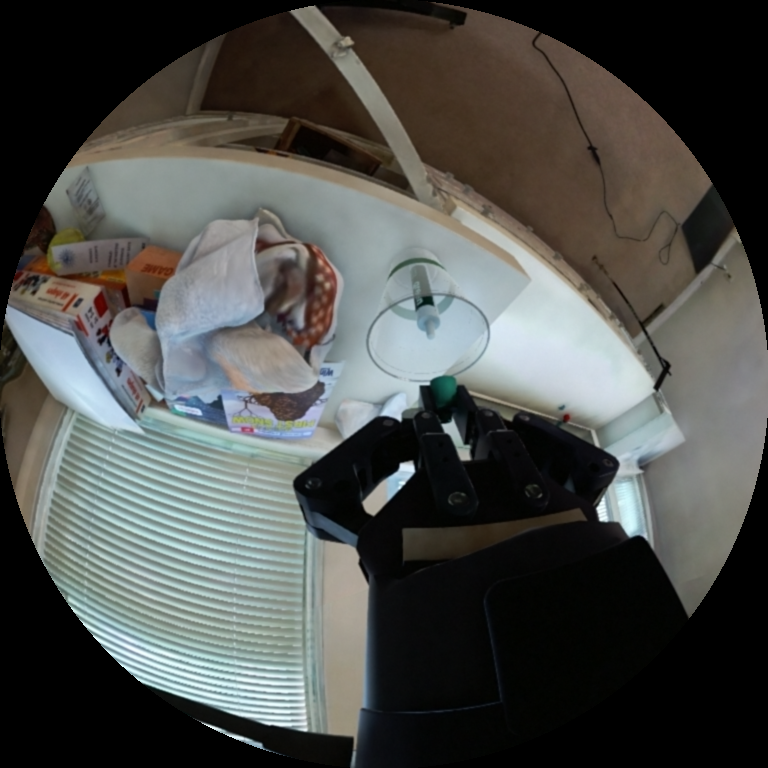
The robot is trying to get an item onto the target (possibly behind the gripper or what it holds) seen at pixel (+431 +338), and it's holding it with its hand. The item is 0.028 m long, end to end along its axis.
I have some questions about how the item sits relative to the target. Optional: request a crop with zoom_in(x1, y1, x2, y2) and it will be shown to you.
zoom_in(400, 320, 520, 440)
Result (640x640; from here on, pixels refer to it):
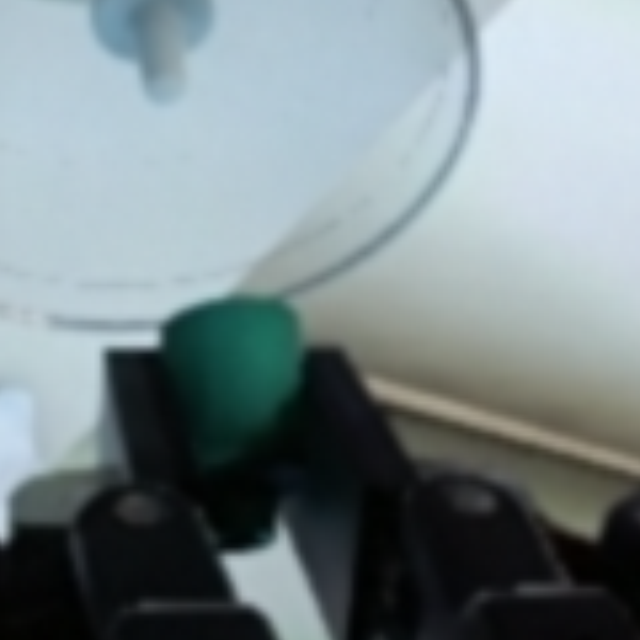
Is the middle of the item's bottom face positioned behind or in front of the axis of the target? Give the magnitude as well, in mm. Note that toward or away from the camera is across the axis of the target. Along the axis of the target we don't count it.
behind, 3 mm
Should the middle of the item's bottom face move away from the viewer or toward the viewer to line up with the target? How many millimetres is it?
toward, 3 mm
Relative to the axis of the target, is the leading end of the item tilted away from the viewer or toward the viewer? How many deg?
toward, 11.8 degrees
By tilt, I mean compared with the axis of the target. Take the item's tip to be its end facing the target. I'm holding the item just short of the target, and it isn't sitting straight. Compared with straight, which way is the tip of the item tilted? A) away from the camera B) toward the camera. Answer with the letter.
B
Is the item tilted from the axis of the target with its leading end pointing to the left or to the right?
right
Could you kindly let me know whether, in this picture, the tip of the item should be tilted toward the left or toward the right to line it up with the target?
The tip should be tilted toward the left.
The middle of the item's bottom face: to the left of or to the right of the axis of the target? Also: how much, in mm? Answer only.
right, 3 mm
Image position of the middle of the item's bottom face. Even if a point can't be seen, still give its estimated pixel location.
[228, 322]
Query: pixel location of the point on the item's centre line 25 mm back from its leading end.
[234, 523]
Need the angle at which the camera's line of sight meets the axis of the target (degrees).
45.2 degrees
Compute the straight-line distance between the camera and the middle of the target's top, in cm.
19.2 cm
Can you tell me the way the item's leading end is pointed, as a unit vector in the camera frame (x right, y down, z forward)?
[0.05, -0.92, 0.39]
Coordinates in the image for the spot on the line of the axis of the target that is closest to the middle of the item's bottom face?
[204, 310]
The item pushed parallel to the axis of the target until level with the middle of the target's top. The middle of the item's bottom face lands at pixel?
[189, 110]
